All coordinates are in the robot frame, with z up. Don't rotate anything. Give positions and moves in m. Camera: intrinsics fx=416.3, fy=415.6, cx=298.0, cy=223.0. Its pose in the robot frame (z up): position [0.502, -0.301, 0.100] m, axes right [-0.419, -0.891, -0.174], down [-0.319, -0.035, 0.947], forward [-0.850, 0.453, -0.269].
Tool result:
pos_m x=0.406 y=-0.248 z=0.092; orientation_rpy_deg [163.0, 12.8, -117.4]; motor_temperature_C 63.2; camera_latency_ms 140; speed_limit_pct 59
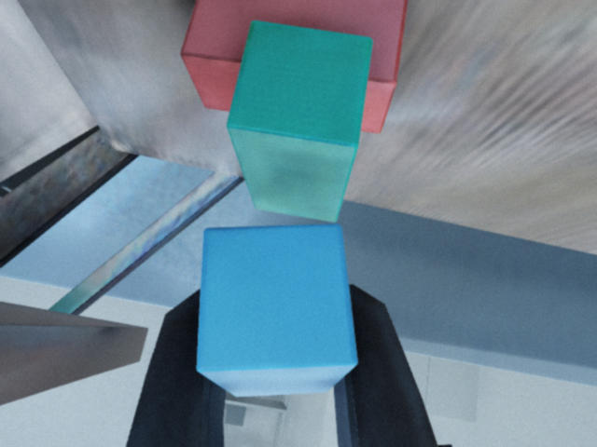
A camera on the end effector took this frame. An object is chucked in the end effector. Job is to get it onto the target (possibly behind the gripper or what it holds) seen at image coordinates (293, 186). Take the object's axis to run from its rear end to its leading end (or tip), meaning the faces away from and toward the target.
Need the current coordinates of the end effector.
x=0.406 y=-0.248 z=0.092
